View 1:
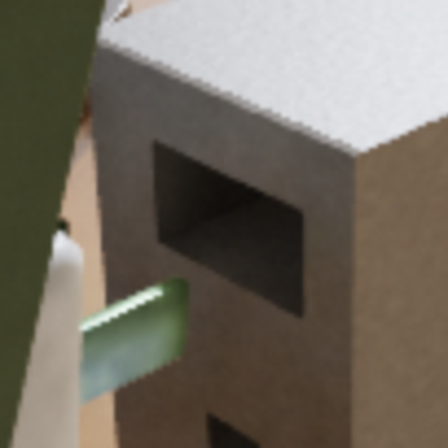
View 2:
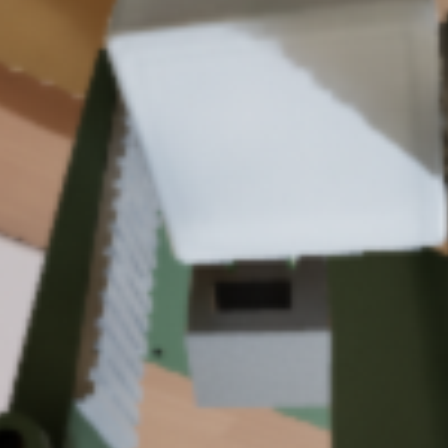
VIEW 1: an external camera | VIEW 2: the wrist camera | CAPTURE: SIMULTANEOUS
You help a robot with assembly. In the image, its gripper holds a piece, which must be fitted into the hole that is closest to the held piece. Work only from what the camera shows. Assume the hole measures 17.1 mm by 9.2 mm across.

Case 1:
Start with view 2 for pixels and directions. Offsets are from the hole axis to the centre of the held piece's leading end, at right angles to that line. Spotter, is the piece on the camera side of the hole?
No

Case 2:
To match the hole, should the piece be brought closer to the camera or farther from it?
Closer

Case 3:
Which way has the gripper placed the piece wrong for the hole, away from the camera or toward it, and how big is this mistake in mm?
Away from the camera, 2.5 mm.

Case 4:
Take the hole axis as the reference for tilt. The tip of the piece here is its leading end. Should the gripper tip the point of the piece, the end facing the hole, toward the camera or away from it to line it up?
Toward the camera

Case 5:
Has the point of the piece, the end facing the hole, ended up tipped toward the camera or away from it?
Away from it

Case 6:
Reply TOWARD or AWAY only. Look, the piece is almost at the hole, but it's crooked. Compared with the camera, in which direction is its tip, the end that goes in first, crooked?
AWAY

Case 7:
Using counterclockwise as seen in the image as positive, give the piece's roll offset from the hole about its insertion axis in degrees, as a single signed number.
-3

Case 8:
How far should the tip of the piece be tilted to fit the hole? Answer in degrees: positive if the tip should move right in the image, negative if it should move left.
-7°

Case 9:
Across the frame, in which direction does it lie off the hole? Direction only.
right

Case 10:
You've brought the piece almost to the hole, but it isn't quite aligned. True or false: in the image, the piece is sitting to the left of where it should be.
False

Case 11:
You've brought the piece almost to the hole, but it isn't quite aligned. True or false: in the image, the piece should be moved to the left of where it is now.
True
